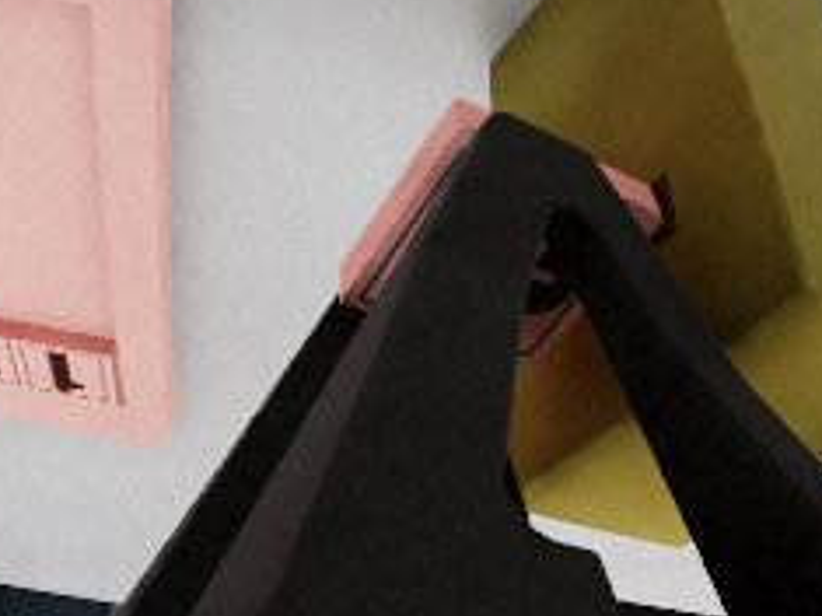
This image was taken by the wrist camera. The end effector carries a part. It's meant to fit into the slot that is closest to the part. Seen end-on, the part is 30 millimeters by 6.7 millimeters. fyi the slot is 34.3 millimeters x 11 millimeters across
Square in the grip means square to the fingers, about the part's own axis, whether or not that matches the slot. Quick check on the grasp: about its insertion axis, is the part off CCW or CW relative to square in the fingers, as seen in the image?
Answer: CCW

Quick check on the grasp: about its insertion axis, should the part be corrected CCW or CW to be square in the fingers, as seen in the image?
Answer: CW

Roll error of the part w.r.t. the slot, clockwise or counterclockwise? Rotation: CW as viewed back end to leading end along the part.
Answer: counterclockwise

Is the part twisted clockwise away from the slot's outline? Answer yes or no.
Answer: No

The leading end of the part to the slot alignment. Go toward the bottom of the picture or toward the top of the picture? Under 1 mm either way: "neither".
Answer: up

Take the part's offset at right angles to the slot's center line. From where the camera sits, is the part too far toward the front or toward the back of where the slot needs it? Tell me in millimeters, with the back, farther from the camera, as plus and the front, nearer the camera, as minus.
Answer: -6 mm

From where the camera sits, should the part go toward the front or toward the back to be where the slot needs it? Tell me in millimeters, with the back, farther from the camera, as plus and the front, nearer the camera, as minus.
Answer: +6 mm

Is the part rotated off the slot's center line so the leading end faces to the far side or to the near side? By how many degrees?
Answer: 1° to the far side

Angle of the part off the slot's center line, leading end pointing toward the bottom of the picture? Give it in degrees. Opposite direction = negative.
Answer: -1
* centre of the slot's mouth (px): (591, 271)
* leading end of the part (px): (590, 282)
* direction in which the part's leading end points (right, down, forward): [0.85, 0.36, 0.38]
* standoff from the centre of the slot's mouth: 3 mm
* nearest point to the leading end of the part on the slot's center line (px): (574, 263)
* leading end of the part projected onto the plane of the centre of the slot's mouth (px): (608, 289)
